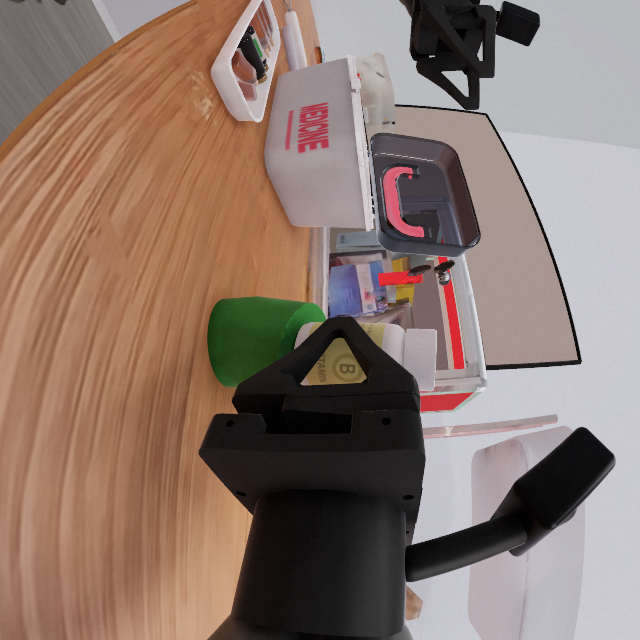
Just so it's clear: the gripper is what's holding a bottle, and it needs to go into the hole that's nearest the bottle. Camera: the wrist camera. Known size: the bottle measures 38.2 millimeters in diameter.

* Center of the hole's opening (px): (306, 354)
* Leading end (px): (304, 354)
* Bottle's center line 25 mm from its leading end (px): (345, 356)
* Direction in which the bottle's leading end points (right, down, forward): [-0.94, -0.02, 0.33]
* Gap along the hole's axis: 4 mm
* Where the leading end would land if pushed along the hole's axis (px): (298, 353)
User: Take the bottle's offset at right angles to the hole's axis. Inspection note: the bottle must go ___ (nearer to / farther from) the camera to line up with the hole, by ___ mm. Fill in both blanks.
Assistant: Farther from, 10 mm
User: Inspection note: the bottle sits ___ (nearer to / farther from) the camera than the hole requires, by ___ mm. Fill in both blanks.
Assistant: Nearer to, 10 mm
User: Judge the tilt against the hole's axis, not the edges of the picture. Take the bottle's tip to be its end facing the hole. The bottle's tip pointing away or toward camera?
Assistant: toward
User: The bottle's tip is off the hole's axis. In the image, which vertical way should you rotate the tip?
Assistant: Up
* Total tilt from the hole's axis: 10°
